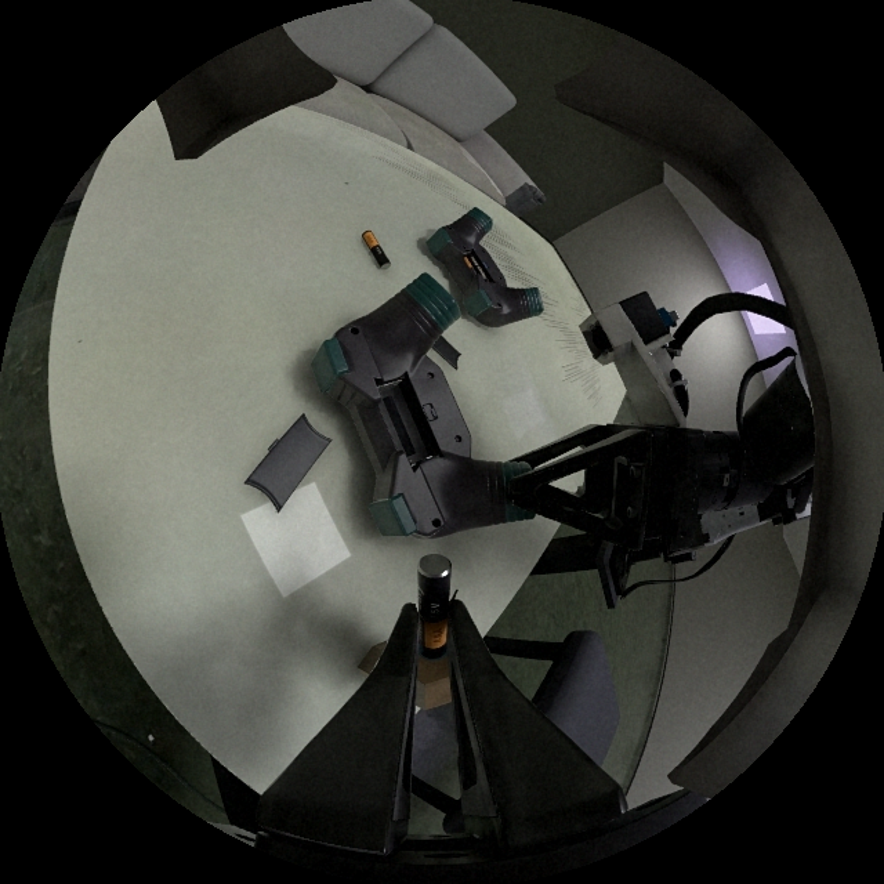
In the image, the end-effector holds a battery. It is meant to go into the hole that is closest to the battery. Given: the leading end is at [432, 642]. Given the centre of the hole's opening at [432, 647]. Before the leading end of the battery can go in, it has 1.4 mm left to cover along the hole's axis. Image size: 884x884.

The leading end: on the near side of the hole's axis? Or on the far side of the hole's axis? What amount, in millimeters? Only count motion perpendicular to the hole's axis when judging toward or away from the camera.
1.6 mm to the far side
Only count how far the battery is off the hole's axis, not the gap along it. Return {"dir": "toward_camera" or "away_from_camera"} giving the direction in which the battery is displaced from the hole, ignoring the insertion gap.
{"dir": "away_from_camera"}
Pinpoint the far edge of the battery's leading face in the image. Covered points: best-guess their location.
[433, 632]
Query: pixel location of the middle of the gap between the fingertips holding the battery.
[432, 612]
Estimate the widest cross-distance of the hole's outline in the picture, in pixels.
28
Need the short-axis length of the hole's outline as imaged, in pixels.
23
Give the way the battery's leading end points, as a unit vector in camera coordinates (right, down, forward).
[-0.03, 0.93, 0.37]
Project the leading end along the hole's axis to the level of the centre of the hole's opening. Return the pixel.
[432, 643]
